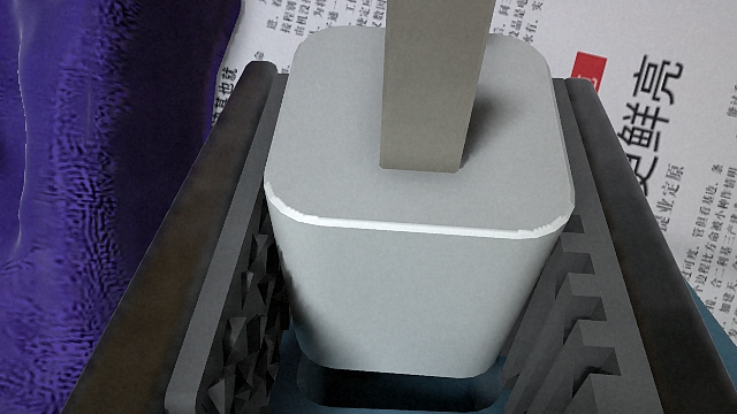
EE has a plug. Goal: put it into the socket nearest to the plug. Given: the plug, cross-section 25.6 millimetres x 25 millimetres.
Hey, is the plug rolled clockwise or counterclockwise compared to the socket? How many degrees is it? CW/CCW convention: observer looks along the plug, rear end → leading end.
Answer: 0.6° clockwise

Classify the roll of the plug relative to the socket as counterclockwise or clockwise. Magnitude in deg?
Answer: 0.6° clockwise

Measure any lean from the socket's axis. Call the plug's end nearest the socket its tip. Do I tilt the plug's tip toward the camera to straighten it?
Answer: Yes.

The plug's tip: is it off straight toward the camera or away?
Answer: Away, by 23.9°.

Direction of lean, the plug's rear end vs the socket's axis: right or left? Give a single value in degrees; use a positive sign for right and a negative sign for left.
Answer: 3.1

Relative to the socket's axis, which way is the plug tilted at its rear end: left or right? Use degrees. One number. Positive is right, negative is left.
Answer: 3.1

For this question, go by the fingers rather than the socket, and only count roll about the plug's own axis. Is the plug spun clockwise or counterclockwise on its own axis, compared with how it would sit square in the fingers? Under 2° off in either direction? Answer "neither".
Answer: neither

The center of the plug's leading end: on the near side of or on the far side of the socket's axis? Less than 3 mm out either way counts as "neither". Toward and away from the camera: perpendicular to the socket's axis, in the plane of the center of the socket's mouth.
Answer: neither
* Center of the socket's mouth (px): (399,333)
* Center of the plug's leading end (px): (399,280)
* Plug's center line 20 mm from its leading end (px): (411,182)
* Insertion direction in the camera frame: [0.02, 0.88, 0.47]
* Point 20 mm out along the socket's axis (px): (401,207)
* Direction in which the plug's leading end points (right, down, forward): [-0.01, 0.61, 0.79]
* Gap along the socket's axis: 9 mm
